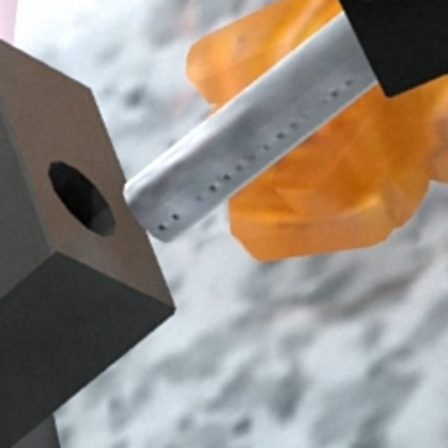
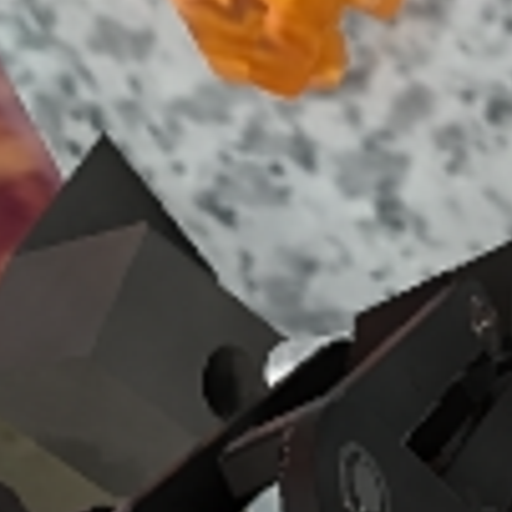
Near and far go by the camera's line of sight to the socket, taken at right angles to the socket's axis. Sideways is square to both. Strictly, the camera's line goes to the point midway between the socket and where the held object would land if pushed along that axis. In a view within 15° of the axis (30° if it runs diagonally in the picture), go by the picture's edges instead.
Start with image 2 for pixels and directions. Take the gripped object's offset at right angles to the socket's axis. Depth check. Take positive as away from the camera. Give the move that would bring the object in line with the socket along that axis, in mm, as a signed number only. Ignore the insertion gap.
-5.9
